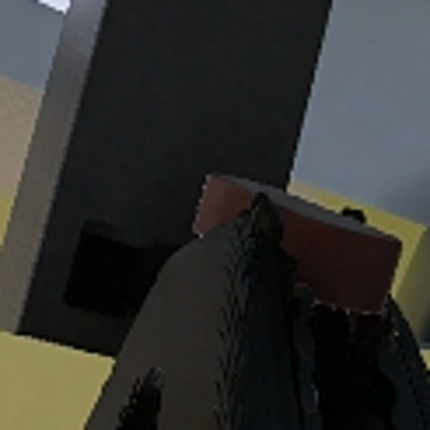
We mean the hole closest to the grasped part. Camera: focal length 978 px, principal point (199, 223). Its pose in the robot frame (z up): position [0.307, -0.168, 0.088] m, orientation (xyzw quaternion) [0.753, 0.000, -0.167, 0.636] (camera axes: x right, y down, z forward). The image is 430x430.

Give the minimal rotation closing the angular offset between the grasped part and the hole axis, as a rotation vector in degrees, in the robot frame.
[-11, 8, 0]
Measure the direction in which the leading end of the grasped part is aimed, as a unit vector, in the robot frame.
[-0.58, -0.78, -0.23]
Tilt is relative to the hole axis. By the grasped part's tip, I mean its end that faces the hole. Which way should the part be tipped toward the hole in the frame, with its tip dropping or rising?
dropping
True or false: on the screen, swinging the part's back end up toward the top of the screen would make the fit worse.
False
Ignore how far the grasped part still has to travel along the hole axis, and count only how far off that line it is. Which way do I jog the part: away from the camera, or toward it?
toward
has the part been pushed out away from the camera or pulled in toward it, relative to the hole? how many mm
pushed out away from the camera, 4.1 mm
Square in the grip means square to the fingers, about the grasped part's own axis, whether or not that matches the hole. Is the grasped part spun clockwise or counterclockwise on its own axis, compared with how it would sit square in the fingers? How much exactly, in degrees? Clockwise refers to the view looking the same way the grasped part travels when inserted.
Counterclockwise, 7°
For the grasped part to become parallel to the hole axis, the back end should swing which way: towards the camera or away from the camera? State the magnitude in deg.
Away, 4°
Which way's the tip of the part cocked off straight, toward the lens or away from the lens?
Away
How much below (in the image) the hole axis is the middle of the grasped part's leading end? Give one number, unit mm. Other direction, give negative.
-7.4
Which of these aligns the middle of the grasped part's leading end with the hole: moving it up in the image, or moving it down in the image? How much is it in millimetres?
Down, 7.4 mm
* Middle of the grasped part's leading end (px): (228, 205)
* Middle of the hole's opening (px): (125, 274)
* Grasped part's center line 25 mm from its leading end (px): (339, 262)
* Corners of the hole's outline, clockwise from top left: (84, 216), (185, 246), (164, 330), (61, 303)
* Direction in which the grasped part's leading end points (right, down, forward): [-0.33, -0.20, 0.92]
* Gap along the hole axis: 20.9 mm
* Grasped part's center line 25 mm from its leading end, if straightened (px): (361, 193)
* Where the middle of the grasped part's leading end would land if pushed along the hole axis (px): (156, 212)
